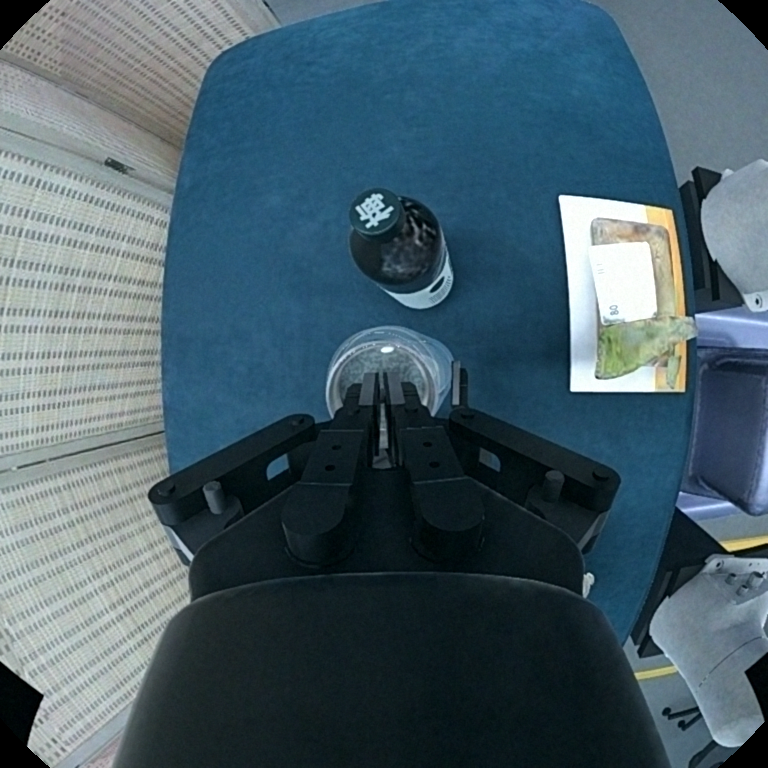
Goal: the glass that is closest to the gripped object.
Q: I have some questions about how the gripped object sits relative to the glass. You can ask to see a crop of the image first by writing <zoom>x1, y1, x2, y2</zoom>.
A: <zoom>310, 230, 510, 430</zoom>
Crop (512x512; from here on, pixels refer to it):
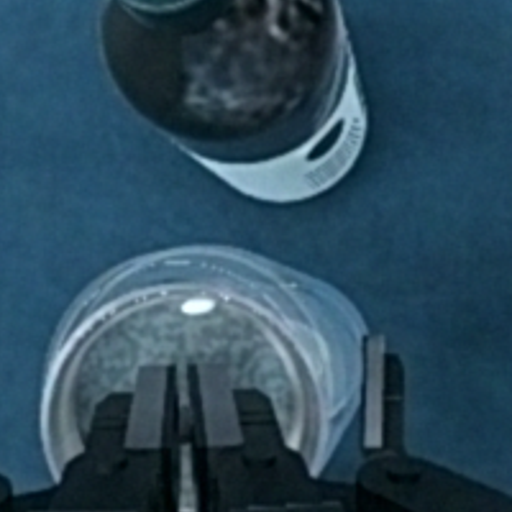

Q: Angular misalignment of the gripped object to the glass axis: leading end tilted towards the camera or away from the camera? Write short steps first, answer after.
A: Leading end at [183, 396]
30 mm back along its center line: [184, 440]
If it were straight, that would be at [139, 412]
The difference has a component of 31.6 px towards the camera
At about 5.74 px/mm, that's 31.6 / 5.74 = 5.5 mm
Its back end leans asin(5.5 / 30) = 11° that way, so its leading end points away from the camera
Answer: Away

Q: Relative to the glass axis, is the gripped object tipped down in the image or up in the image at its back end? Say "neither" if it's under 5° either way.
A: Down

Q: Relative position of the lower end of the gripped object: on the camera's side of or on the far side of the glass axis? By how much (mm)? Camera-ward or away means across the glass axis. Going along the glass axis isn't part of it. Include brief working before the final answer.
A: Leading end at [183, 396], glass at [176, 397]
Gap along the axis ≈ 8.4 mm
Pushed straight in, it lands at [193, 393]
Its miss has a component of 17.8 px towards the camera
Scale that way ≈ 4.64 px/mm
Offset = 17.8 / 4.64 = 3.8 mm
Answer: Camera's side, 3.8 mm
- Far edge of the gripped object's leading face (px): [74, 439]
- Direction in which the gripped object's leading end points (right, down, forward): [-0.01, -0.24, 0.97]
